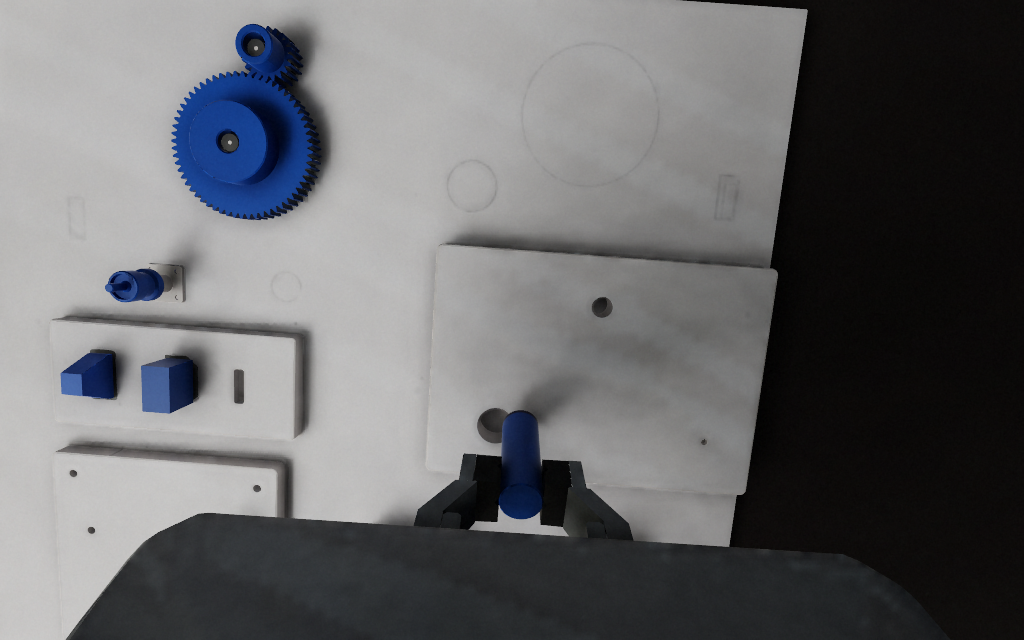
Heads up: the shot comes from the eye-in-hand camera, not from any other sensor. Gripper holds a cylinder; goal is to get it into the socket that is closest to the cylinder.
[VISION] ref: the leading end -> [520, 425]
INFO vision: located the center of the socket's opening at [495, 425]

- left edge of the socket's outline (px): [477, 424]
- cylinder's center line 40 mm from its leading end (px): [520, 485]
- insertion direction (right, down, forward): [0.02, -0.14, 0.99]
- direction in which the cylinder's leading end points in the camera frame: [0.01, -0.35, 0.94]
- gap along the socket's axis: 8 mm
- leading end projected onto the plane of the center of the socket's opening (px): [520, 418]
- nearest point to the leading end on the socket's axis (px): [494, 432]
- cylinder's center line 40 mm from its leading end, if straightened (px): [520, 463]
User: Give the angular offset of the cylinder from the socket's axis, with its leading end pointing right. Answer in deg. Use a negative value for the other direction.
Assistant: -1
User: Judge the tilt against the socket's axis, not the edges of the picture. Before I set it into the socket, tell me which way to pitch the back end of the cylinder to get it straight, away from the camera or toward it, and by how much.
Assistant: Toward the camera by 13°
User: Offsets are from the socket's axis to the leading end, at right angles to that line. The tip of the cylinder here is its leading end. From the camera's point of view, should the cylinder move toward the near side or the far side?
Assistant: Toward the far side.
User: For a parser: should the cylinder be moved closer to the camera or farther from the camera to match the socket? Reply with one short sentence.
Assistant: It should be moved farther from the camera.
